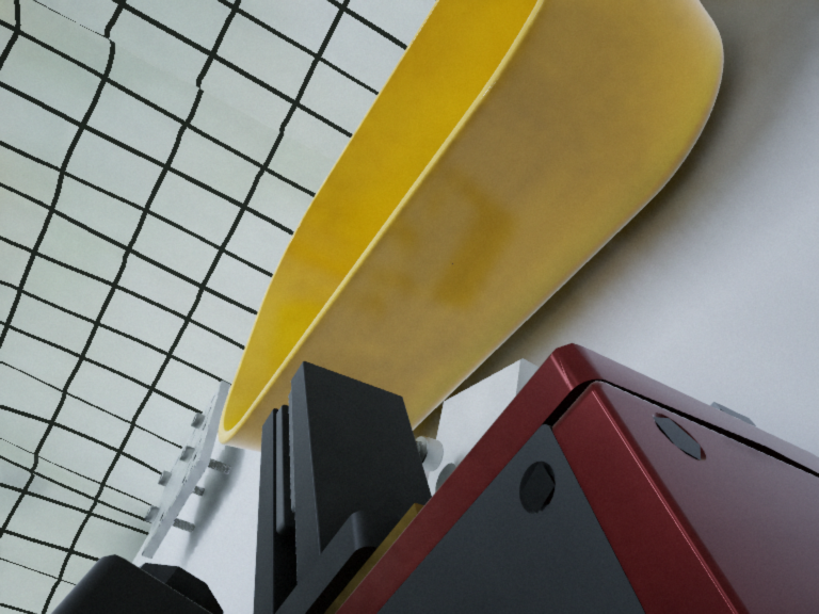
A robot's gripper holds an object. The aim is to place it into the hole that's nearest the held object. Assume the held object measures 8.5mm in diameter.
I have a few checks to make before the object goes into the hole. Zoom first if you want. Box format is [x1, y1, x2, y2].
[400, 410, 510, 520]
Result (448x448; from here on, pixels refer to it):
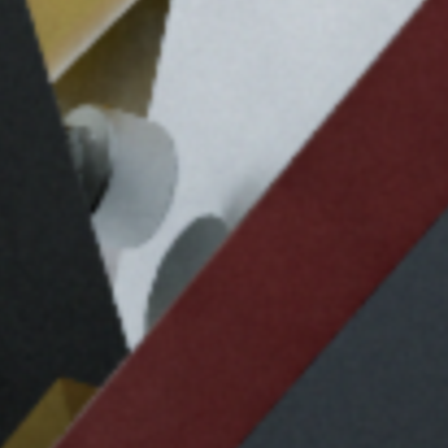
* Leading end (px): (143, 187)
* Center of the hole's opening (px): (187, 288)
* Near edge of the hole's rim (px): (221, 304)
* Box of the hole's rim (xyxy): [144, 215, 231, 364]
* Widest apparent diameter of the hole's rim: 157 px
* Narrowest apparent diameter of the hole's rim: 72 px
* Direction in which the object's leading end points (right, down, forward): [0.83, 0.35, 0.44]
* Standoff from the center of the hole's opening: 6.7 mm
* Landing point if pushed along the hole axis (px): (227, 224)
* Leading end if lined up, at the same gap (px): (102, 252)

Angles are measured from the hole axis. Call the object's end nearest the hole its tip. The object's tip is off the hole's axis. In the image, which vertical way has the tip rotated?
Up

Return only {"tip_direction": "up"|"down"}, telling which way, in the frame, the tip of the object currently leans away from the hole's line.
{"tip_direction": "up"}

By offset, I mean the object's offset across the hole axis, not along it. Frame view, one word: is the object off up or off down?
up

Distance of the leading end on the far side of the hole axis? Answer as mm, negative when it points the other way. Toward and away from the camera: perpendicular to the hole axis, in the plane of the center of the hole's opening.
-2.0

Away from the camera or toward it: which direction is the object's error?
Toward the camera.

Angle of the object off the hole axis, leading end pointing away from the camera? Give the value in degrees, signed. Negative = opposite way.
6.8

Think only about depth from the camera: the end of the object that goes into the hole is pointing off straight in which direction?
Away from the camera
